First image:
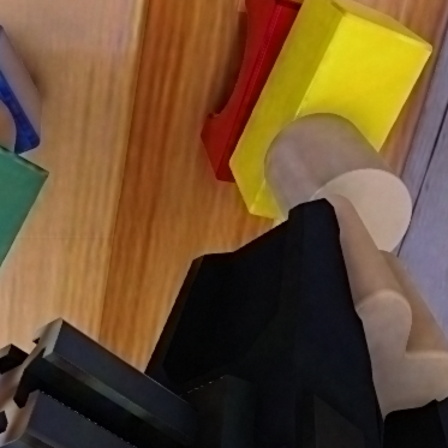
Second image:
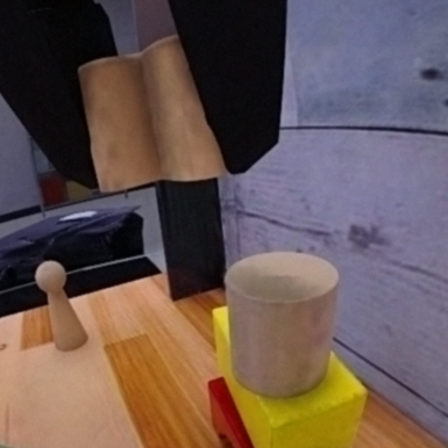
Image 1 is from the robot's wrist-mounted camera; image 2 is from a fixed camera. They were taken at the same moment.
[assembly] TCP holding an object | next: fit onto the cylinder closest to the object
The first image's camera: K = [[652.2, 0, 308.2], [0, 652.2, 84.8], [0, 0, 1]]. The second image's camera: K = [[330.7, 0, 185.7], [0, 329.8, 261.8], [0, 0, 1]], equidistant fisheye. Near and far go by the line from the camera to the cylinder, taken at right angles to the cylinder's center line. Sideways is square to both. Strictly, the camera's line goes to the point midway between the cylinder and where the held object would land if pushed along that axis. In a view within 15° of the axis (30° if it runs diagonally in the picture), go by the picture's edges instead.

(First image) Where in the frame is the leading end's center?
[316, 275]

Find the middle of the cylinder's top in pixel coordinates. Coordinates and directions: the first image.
[356, 223]

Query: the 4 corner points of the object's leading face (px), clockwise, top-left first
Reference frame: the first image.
[211, 280], [335, 184], [411, 271], [299, 356]

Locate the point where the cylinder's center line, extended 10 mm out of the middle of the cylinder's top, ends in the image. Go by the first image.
[374, 250]

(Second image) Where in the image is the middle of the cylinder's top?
[282, 272]

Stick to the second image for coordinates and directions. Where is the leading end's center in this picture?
[176, 172]

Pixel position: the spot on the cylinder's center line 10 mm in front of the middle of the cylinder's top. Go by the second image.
[281, 233]

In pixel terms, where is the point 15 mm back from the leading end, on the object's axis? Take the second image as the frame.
[163, 102]

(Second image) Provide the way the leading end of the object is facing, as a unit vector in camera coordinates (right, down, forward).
[0.18, 0.90, 0.40]

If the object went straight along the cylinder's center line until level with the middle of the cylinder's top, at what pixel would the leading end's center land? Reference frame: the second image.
[191, 286]

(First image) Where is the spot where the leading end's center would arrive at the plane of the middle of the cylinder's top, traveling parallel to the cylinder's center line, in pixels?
[275, 193]

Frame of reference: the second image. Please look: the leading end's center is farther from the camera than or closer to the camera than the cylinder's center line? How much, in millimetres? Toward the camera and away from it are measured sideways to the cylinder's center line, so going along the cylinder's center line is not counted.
4.2 mm closer

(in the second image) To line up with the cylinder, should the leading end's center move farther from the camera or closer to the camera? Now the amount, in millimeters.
4.2 mm farther

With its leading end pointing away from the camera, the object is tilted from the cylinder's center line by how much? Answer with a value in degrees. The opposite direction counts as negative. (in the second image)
2.0

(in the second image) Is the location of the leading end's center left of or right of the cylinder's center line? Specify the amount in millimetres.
22.1 mm left

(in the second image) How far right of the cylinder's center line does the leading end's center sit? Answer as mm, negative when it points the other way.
-22.1

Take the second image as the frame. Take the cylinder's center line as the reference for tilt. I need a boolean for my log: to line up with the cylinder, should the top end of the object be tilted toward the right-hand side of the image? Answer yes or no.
yes
